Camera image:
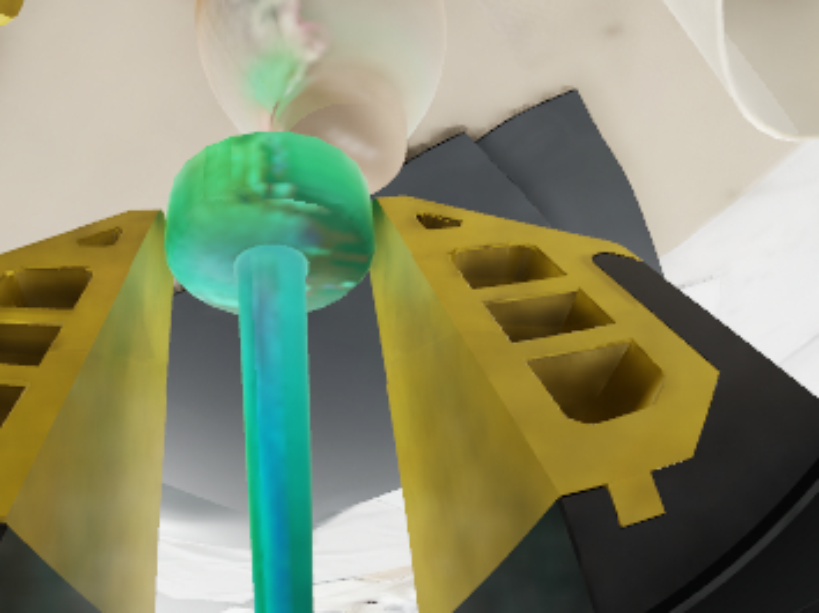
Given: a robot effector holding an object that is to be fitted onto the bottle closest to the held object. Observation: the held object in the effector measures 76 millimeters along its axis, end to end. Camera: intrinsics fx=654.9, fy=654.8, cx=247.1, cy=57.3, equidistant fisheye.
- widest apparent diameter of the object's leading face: 201 px
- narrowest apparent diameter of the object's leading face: 136 px

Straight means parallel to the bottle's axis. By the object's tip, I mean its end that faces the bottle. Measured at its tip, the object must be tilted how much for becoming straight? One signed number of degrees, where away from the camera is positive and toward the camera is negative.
+4°

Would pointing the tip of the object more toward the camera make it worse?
Yes
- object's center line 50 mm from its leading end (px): [275, 515]
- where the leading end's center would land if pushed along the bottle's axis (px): [268, 130]
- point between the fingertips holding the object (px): [269, 232]
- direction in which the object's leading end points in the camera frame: [0.01, -0.57, 0.82]
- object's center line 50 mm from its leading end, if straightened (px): [273, 507]

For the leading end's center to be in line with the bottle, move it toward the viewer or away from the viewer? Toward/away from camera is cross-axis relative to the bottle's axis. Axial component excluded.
away

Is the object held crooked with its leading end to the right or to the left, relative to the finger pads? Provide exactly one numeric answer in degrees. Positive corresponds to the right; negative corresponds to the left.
1
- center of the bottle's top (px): [344, 155]

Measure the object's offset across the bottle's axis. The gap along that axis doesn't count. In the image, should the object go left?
No

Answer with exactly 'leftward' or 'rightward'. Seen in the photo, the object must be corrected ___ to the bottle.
rightward
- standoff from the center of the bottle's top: 19.4 mm
